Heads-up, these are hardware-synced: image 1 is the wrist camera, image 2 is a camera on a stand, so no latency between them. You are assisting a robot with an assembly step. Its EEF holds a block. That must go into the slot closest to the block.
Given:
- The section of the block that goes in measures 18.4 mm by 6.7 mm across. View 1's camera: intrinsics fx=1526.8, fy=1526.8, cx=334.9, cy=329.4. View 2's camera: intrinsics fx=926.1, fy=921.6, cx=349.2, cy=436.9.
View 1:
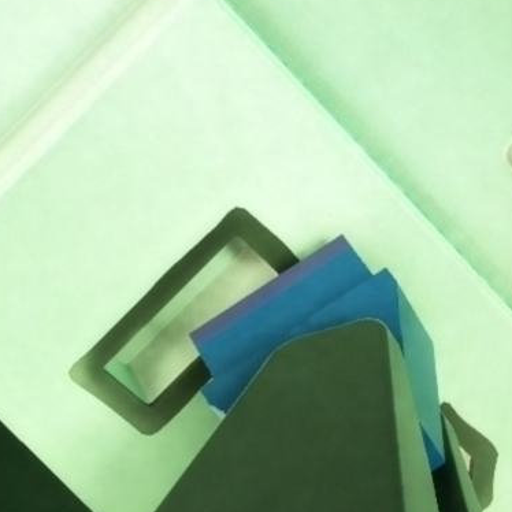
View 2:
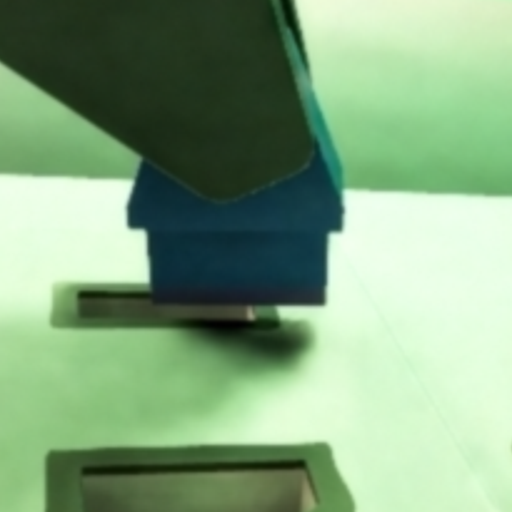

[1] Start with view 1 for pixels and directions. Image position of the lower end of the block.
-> (279, 304)

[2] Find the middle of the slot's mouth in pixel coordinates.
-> (193, 323)

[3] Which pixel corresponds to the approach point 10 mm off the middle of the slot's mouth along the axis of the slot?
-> (221, 364)

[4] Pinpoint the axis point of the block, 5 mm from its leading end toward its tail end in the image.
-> (296, 332)

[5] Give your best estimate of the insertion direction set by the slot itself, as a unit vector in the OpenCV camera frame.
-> [-0.35, -0.41, 0.84]

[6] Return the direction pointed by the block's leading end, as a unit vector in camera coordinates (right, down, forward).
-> [-0.36, -0.56, 0.74]

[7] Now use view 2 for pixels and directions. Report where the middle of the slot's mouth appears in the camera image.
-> (166, 305)

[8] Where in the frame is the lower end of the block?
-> (241, 289)

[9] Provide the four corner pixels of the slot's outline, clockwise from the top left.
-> (76, 290), (249, 293), (258, 319), (75, 318)

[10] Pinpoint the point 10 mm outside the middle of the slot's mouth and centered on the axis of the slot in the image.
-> (167, 218)

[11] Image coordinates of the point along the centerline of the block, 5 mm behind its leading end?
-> (239, 248)

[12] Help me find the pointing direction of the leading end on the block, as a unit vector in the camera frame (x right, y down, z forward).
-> [-0.04, 0.75, 0.66]

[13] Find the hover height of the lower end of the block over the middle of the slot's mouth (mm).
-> 3.6 mm

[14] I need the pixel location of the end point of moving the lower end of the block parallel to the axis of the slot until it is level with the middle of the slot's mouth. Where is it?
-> (239, 318)

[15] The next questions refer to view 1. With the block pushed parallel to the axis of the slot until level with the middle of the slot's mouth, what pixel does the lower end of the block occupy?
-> (268, 290)

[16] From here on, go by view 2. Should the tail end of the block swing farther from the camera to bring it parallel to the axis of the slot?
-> Yes

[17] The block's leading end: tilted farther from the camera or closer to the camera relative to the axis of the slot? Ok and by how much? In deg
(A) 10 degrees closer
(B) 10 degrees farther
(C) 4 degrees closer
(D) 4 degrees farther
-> B

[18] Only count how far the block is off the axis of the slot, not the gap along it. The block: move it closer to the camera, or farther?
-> Farther

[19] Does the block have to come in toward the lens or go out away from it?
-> out

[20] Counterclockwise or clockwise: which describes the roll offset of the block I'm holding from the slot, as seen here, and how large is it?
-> Clockwise, 10°.

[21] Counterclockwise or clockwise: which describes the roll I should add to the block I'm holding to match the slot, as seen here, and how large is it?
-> Counterclockwise, 10°.

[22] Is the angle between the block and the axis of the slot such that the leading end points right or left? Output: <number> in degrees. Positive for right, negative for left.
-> 5

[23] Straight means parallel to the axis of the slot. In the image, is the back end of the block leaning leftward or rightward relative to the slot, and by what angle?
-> Leftward, 5°

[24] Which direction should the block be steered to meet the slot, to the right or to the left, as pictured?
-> It should be steered to the left.

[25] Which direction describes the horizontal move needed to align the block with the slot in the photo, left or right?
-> Left

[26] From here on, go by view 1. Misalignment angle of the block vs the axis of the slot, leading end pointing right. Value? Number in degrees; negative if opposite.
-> -1
